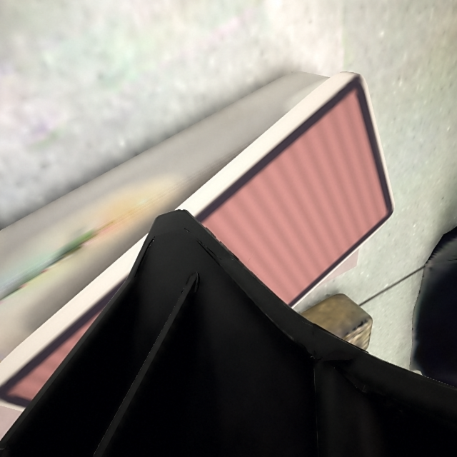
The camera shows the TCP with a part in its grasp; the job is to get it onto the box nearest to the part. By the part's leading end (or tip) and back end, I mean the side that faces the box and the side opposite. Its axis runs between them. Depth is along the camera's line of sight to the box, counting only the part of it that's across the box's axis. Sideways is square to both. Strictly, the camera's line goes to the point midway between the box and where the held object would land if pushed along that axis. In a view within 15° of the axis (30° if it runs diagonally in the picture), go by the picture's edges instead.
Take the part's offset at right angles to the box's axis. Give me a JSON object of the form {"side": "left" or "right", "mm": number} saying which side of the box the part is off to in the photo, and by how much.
{"side": "left", "mm": 1}
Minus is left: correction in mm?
1 mm
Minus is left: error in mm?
-1 mm
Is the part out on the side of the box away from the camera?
No
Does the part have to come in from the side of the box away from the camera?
No
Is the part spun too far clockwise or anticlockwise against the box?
anticlockwise
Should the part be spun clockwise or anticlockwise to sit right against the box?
clockwise
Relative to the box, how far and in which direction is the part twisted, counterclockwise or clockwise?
It's twisted 12° counterclockwise.
